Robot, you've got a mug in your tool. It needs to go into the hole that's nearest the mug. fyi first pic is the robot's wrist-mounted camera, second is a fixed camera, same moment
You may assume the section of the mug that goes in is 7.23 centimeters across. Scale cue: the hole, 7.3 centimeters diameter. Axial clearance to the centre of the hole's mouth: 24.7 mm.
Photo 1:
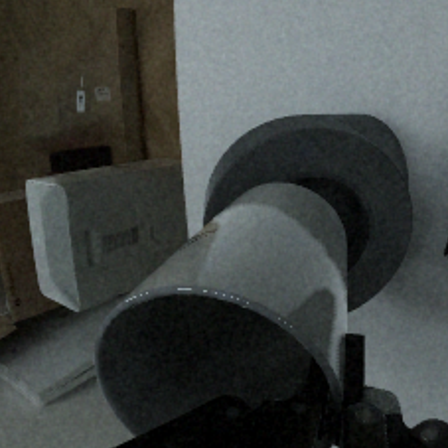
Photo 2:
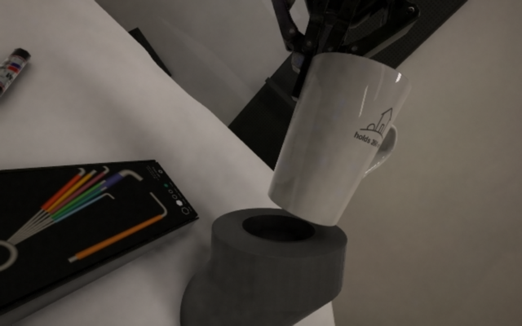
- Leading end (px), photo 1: (282, 243)
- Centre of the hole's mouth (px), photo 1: (311, 234)
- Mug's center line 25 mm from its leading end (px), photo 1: (273, 263)
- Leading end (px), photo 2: (301, 206)
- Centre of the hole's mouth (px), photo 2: (278, 226)
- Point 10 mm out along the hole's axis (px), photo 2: (278, 216)
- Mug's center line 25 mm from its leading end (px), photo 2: (311, 182)
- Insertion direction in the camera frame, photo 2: [-0.06, 0.99, 0.08]
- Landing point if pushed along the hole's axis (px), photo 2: (299, 231)
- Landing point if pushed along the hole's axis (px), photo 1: (277, 225)

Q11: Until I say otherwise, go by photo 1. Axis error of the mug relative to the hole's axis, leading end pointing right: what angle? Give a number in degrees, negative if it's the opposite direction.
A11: 16.3

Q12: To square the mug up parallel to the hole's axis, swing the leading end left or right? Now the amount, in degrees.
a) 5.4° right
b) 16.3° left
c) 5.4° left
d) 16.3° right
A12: b

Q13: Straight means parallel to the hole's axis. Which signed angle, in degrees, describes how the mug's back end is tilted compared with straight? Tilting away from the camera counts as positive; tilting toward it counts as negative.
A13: -7.9°

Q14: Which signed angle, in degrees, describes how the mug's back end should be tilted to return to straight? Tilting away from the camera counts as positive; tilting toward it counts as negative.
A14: +7.9°

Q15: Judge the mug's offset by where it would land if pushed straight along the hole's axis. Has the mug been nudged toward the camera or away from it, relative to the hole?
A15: Toward it
